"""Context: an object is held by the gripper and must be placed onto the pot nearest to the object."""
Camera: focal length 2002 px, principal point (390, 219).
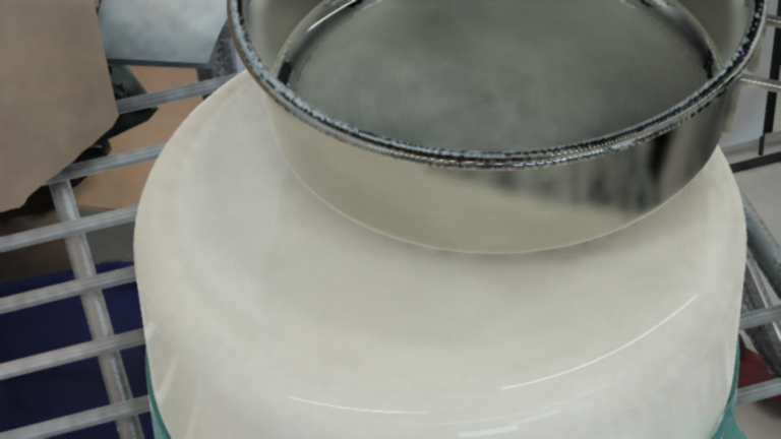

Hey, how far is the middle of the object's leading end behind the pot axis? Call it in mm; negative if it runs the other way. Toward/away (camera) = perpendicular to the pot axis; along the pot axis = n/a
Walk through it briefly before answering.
Leading end at (496, 102), pot at (431, 187)
Gap along the axis ≈ 11.6 mm
Pushed straight on, it lands at (496, 146)
Its miss has a component of 38.7 px away from the viewer
Scale that way ≈ 3.44 px/mm
Offset = 38.7 / 3.44 = 11.3 mm
So: 11.3

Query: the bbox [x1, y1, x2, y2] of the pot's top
[160, 18, 707, 392]

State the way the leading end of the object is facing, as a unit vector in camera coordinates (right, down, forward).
[0.04, 0.72, 0.69]

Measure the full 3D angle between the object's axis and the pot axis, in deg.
0
